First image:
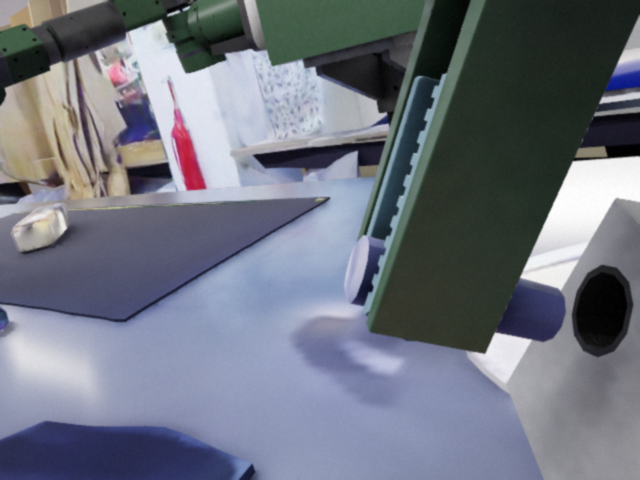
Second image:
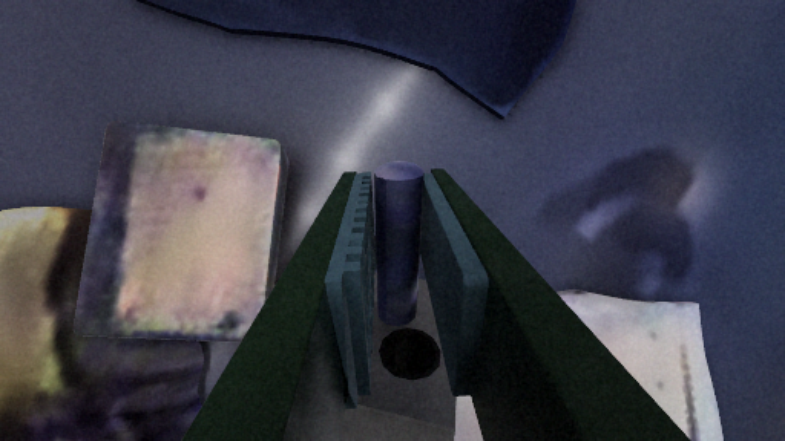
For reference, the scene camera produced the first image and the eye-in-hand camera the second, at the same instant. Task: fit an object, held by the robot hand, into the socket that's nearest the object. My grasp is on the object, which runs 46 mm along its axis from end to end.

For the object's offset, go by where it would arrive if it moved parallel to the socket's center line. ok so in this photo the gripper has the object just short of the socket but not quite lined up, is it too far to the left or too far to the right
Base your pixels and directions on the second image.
too far to the left

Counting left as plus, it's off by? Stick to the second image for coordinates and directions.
4.6 mm

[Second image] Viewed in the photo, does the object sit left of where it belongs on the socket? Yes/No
Yes

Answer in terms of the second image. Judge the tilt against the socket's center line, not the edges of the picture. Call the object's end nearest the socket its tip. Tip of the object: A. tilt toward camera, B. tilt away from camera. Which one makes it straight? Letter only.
A

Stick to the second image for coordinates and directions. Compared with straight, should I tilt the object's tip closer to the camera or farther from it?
Closer to the camera.
